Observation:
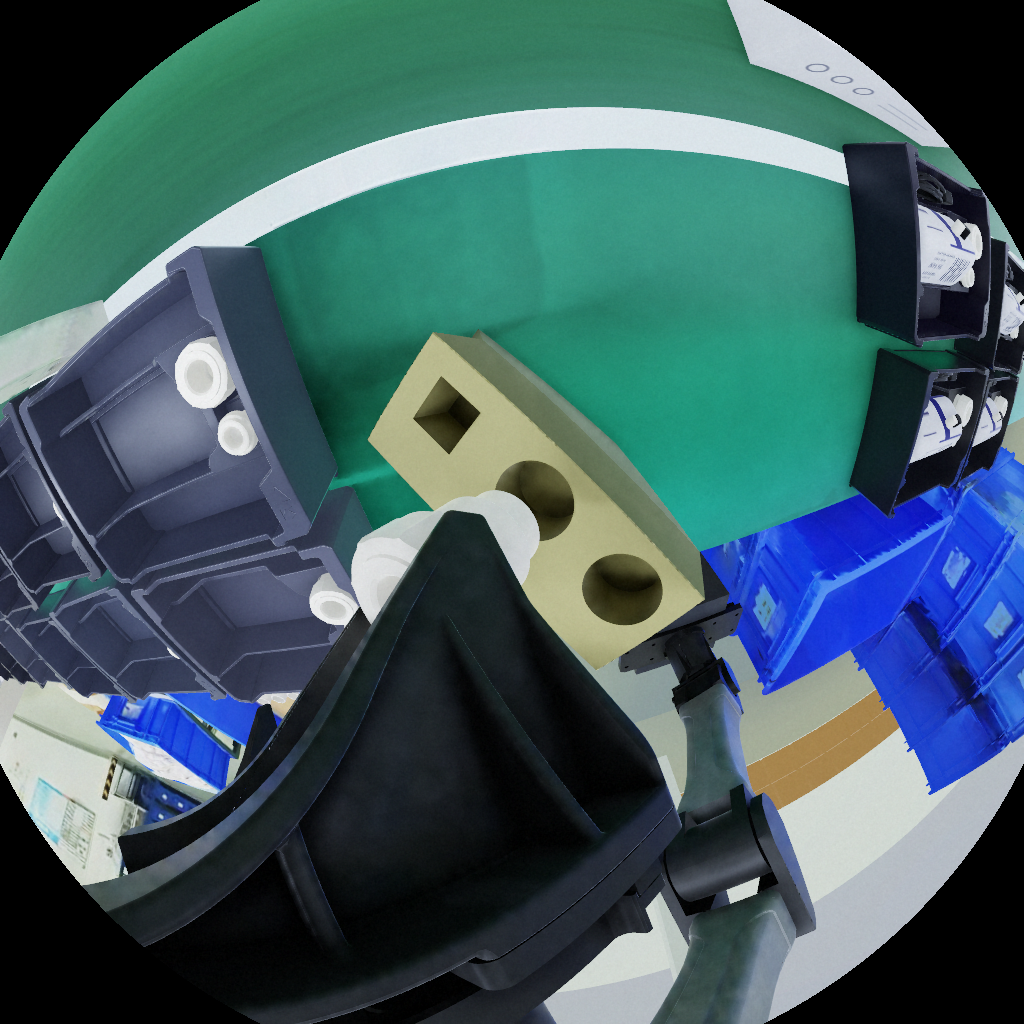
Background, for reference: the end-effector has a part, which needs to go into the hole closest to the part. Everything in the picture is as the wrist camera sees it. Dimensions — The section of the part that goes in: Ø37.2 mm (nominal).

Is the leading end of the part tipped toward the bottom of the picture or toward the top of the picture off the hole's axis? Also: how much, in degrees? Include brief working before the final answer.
Leading end at (502, 528)
10 mm back along its center line: (489, 539)
If it were straight, that would be at (491, 538)
The difference has a component of 2.1 px toward the bottom of the picture
At about 2.64 px/mm, that's 2.1 / 2.64 = 0.8 mm
Its back end leans asin(0.8 / 10) = 5° that way, so its leading end points toward the top of the picture
=> up, 5 degrees
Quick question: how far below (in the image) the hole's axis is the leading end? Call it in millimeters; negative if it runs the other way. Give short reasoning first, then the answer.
Leading end at (502, 528), hole at (533, 502)
Gap along the axis ≈ 38.6 mm
Pushed straight in, it lands at (536, 498)
Its miss has a component of 3.9 px toward the top of the picture
Scale that way ≈ 2.09 px/mm
Offset = 3.9 / 2.09 = 1.9 mm
=> -1.9
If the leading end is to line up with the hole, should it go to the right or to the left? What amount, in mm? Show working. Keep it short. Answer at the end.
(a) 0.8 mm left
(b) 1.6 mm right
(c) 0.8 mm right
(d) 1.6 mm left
Leading end at (502, 528), hole at (533, 502)
Gap along the axis ≈ 38.6 mm
Pushed straight in, it lands at (536, 498)
Its miss has a component of 3.4 px to the right
Scale that way ≈ 2.09 px/mm
Offset = 3.4 / 2.09 = 1.6 mm
=> d
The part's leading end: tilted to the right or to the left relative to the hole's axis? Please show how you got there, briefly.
Leading end at (502, 528)
10 mm back along its center line: (489, 539)
If it were straight, that would be at (491, 538)
The difference has a component of 2.1 px to the left
At about 2.65 px/mm, that's 2.1 / 2.65 = 0.8 mm
Its back end leans asin(0.8 / 10) = 5° that way, so its leading end points to the right
=> right
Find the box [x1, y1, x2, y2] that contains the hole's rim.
[494, 460, 574, 541]
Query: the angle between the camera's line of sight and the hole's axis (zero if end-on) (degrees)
26 degrees
